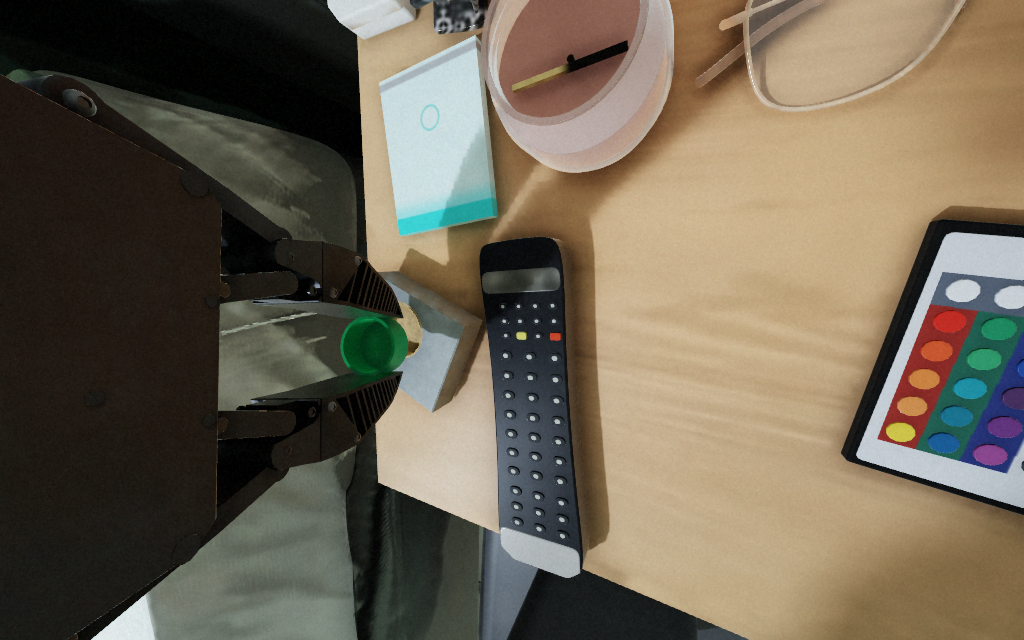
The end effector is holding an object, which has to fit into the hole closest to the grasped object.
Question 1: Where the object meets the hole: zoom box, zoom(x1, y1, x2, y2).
zoom(330, 250, 480, 400)
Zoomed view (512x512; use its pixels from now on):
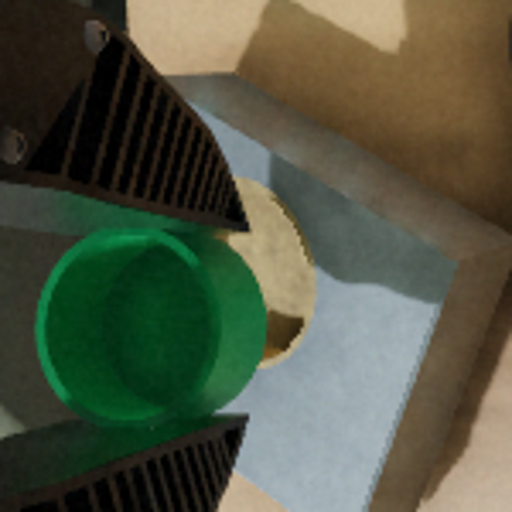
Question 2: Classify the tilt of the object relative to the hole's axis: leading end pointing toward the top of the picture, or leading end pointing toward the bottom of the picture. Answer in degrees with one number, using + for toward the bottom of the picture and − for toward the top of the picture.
8
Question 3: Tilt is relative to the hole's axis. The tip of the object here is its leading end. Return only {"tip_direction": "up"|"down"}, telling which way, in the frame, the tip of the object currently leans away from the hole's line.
{"tip_direction": "down"}
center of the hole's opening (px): (238, 273)
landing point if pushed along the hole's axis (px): (273, 298)
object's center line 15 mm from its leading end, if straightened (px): (106, 346)
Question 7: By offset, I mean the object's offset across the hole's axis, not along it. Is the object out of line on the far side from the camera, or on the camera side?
On the camera side, 7 mm.
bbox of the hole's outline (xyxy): [171, 183, 309, 361]
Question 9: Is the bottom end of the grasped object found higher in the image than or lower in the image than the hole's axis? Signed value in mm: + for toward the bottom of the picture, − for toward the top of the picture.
6
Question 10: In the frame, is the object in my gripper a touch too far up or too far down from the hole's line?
down
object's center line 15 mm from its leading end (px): (126, 327)
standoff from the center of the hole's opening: 21 mm
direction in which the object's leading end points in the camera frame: [0.19, 0.04, 0.98]
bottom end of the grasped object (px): (184, 324)
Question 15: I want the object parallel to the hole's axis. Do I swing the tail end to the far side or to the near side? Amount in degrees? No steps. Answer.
far side, 17°
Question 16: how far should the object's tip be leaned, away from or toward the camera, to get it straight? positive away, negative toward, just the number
-17°
